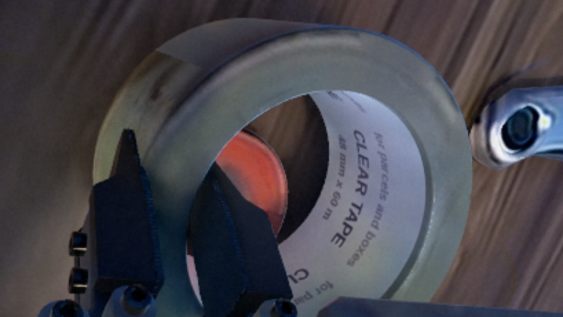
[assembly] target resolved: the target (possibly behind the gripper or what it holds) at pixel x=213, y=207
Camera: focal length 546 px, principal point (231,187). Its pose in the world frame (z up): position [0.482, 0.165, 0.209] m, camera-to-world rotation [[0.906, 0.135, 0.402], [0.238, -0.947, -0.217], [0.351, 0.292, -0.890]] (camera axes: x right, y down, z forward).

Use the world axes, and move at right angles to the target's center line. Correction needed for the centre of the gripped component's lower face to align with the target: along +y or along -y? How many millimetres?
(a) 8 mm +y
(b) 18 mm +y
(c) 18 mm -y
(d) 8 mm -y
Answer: c
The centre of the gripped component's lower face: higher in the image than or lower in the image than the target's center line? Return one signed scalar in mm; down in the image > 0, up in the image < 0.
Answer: -16
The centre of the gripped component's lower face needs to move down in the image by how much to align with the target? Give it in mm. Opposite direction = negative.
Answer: 16
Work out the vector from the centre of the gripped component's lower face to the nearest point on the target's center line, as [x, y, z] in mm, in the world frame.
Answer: [-6.0, -18.0, 0.0]
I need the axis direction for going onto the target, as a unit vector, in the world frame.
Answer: [0.00, 0.00, -1.00]
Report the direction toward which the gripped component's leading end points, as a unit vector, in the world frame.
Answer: [-0.01, 0.01, -1.00]
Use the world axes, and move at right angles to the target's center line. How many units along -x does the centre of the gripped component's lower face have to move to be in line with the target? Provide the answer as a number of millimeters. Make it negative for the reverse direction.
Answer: 6
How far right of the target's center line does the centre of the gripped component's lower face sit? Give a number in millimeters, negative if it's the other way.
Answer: 10
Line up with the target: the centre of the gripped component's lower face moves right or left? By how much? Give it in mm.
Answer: left, 10 mm
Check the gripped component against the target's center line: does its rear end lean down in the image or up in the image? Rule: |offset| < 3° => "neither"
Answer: neither
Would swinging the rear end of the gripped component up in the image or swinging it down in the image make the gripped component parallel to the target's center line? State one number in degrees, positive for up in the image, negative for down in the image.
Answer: 1
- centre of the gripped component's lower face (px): (239,168)
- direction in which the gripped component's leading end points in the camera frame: [-0.36, -0.31, 0.88]
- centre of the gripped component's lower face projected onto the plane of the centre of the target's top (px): (237,167)
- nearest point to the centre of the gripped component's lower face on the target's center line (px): (215,209)
